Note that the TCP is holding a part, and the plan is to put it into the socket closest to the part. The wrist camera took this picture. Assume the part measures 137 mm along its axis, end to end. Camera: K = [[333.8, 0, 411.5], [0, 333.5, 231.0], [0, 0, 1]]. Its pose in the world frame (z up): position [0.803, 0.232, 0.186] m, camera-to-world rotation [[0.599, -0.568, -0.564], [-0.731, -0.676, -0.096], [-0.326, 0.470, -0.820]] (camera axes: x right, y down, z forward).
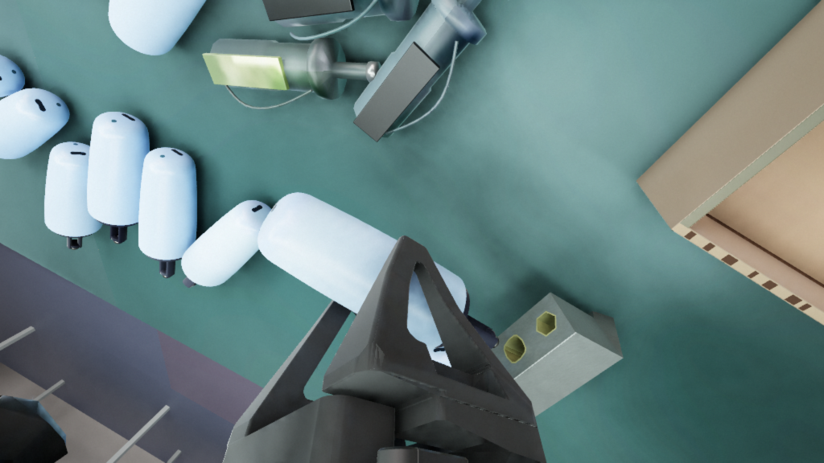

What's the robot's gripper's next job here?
Tilt the part's rear end 4° down in the image, pivoting on its leading end. Move the part 1.4 mm up in the image and 2.1 mm closer to the camera. Then push it straight in.
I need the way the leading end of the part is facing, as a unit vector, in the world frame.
[-0.05, -0.94, -0.33]
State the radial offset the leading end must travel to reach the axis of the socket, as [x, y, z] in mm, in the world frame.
[2.5, -0.1, 0.2]
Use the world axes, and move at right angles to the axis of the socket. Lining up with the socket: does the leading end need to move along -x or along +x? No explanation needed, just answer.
+x
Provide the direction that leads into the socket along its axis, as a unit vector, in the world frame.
[0.00, -0.93, -0.38]
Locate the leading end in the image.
(496, 343)
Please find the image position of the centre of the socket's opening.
(514, 348)
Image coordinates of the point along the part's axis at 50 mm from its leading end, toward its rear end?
(429, 305)
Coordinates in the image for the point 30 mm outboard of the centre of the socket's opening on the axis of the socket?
(476, 331)
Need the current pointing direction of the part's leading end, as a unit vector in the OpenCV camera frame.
[0.77, 0.51, 0.39]
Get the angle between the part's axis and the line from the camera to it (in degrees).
46°
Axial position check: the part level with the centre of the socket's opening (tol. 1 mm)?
No
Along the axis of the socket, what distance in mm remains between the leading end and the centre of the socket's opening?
11.7 mm
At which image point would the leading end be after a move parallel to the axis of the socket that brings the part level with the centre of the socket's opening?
(511, 349)
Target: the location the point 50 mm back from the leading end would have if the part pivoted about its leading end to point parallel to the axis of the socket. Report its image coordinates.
(427, 312)
